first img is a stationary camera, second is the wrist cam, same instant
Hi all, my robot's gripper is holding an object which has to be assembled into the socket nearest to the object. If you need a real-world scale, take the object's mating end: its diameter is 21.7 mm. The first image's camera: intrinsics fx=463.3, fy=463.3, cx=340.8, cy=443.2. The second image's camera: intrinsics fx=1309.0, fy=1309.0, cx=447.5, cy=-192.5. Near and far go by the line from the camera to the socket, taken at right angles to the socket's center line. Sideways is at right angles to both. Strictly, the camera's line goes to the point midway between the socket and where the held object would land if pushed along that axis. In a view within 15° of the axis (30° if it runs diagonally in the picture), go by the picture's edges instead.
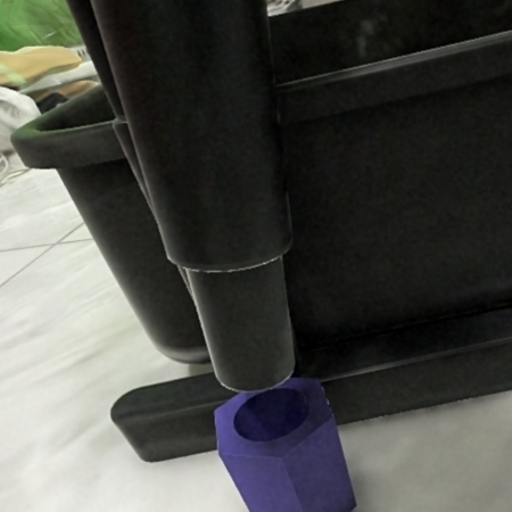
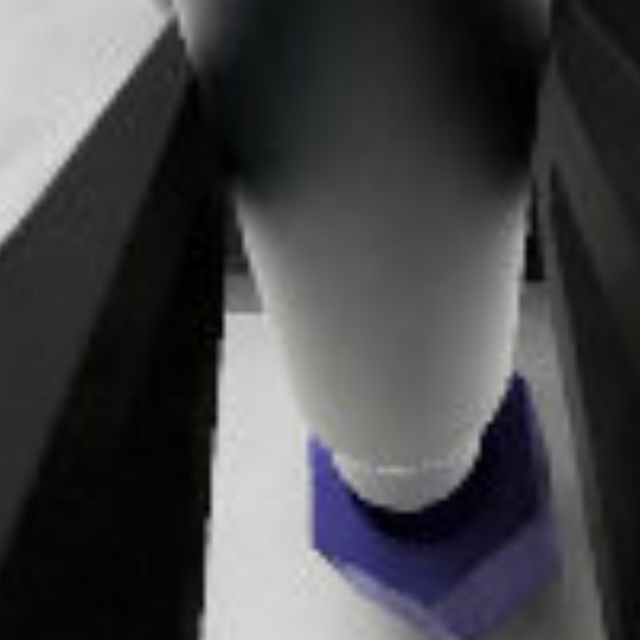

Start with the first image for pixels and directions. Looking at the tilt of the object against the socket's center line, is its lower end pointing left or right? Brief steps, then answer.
Lower end at (256, 370)
50 mm back along its center line: (214, 163)
If it were straight, that would be at (179, 169)
The difference has a component of 34.6 px right
At about 5.02 px/mm, that's 34.6 / 5.02 = 6.9 mm
Its back end leans asin(6.9 / 50) = 8° that way, so its lower end points left
=> left
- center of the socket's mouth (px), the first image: (271, 413)
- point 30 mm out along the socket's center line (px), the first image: (238, 326)
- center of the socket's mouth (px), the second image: (419, 457)
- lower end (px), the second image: (405, 428)
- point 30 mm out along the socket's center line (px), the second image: (385, 399)
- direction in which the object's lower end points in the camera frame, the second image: [0.00, 0.65, 0.76]
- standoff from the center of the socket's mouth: 16.0 mm
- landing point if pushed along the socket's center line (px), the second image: (422, 458)
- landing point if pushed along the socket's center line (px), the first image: (272, 413)
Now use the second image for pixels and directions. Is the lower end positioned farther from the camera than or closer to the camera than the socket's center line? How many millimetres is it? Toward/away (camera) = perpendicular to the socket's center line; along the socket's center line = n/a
0.2 mm closer
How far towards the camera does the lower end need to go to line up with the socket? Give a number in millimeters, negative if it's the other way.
-0.2
